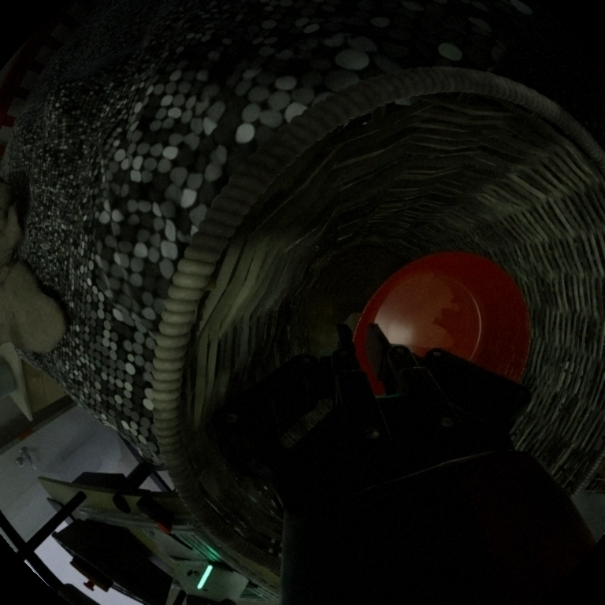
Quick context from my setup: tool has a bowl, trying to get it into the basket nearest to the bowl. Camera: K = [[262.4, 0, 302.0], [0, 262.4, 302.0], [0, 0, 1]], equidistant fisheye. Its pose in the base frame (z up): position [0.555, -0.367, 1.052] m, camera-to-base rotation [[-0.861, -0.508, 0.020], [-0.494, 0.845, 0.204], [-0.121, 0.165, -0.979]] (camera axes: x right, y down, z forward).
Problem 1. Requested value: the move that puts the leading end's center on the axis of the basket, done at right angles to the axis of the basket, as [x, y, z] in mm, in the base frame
[-8.7, 20.4, 0.0]

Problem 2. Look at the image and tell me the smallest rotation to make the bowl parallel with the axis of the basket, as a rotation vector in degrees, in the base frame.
[2, -3, 0]

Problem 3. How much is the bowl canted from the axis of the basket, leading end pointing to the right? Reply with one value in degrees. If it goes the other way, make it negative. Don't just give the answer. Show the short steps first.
Leading end at (428, 334)
30 mm back along its center line: (441, 347)
If it were straight, that would be at (444, 347)
The difference has a component of 2.2 px to the left
At about 1.39 px/mm, that's 2.2 / 1.39 = 1.6 mm
Its back end leans asin(1.6 / 30) = 3° that way, so its leading end points to the right
So: +3

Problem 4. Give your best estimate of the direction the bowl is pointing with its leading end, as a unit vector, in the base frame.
[-0.04, -0.03, -1.00]

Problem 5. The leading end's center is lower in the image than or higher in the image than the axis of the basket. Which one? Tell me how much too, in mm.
22.1 mm higher

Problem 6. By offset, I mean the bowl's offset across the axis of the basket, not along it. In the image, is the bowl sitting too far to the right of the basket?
Yes

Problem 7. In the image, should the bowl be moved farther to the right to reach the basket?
No
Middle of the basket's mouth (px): (409, 347)
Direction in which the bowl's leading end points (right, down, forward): [0.17, -0.17, 0.97]
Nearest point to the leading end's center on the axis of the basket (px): (421, 362)
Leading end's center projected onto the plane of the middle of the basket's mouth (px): (415, 322)
